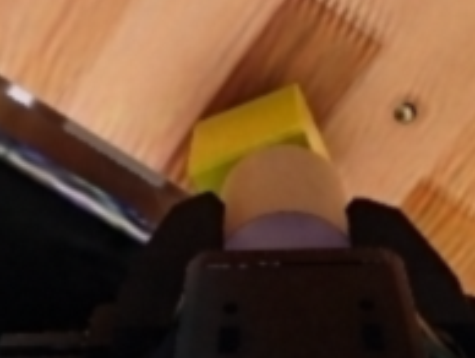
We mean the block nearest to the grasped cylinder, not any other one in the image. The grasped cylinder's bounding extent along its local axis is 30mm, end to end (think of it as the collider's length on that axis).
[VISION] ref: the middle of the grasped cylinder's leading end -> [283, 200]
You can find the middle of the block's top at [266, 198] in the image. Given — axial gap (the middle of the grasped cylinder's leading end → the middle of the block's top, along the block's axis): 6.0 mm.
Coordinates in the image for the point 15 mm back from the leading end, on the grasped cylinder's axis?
[285, 235]
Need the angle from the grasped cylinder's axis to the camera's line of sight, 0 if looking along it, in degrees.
29
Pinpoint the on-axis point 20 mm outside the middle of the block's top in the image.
[267, 241]
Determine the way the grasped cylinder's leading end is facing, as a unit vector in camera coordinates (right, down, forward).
[-0.01, -0.35, 0.94]
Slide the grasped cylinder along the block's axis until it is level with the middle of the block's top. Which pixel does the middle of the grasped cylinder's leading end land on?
[283, 189]
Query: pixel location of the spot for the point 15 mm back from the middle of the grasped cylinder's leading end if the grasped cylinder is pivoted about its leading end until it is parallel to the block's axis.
[286, 233]
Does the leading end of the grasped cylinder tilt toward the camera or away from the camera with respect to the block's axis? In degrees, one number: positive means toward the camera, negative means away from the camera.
2
